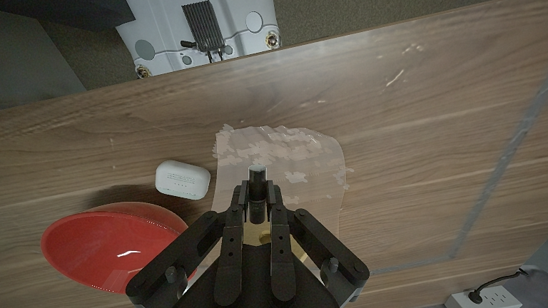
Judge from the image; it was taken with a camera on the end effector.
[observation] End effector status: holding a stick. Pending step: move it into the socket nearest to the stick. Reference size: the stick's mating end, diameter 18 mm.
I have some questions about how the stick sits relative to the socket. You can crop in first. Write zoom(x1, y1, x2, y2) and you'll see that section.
zoom(190, 150, 320, 280)
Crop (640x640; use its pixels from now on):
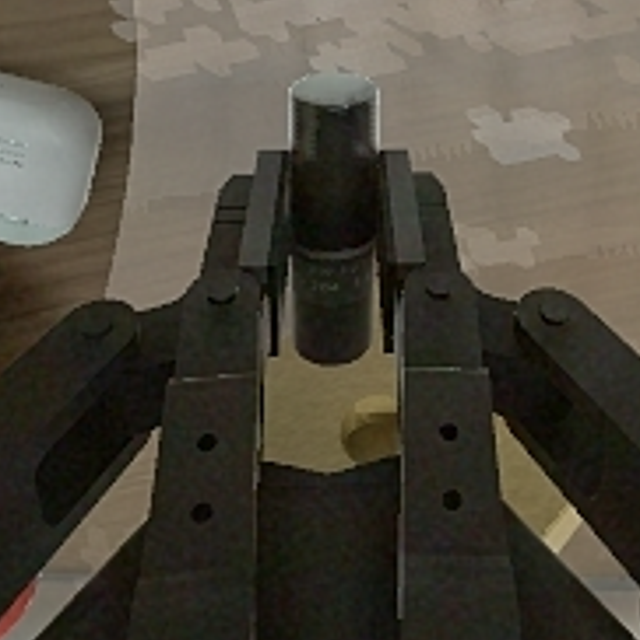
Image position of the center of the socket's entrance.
(381, 431)
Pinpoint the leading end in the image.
(332, 340)
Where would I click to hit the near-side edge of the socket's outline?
(380, 471)
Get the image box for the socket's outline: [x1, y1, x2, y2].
[339, 395, 422, 471]
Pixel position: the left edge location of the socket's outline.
(339, 430)
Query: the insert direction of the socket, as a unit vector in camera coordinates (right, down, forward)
[-0.07, 0.89, 0.46]
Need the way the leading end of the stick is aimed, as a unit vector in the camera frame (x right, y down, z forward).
[-0.04, 0.95, 0.30]
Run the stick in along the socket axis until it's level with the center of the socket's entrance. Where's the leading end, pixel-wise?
(329, 432)
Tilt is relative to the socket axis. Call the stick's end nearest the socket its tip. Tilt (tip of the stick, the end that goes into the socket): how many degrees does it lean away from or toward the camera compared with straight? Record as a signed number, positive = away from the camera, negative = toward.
-9.7°
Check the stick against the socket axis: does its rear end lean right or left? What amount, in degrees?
1.9° left
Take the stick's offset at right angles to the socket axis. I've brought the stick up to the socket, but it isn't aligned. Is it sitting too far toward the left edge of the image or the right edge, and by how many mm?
The left edge, 12.6 mm
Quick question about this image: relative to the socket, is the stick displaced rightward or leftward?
It's displaced leftward.
